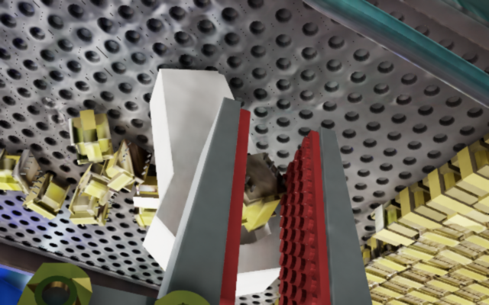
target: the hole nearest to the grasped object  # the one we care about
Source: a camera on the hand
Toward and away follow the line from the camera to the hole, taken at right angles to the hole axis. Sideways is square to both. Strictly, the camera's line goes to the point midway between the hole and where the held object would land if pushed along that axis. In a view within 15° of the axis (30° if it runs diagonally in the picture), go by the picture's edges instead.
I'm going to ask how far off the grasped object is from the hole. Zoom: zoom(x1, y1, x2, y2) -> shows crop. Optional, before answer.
zoom(140, 130, 290, 280)
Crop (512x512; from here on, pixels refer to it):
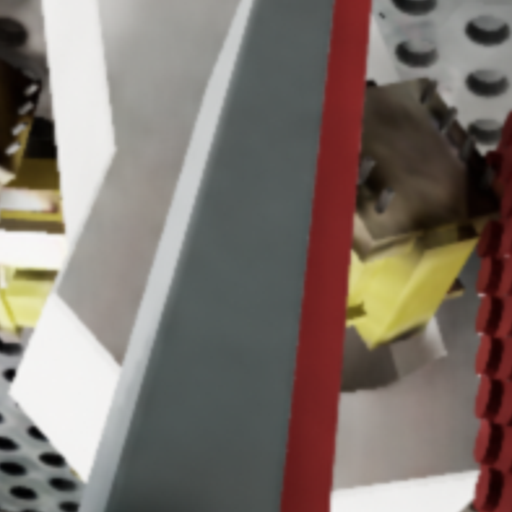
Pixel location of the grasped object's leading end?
[345, 261]
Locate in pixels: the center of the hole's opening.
[312, 271]
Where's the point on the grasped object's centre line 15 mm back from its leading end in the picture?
[406, 146]
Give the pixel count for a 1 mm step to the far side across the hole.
9.4
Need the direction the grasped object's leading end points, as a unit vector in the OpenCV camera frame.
[-0.33, 0.69, 0.65]
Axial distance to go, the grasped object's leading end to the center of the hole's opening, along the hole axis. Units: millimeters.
3.7 mm
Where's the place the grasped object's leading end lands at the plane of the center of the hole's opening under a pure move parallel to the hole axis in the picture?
[331, 282]
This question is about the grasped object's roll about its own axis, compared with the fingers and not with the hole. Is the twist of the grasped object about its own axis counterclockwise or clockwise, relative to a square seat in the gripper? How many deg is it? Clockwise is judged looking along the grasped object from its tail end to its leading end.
Counterclockwise, 34°
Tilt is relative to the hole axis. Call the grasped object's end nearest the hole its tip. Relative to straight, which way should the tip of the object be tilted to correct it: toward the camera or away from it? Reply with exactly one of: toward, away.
away
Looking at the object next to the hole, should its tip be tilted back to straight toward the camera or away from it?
Its tip should be tilted back away from the camera.
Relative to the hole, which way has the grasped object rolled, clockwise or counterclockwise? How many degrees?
Counterclockwise, 11°
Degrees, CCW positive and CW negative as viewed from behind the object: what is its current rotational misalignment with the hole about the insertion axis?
11°
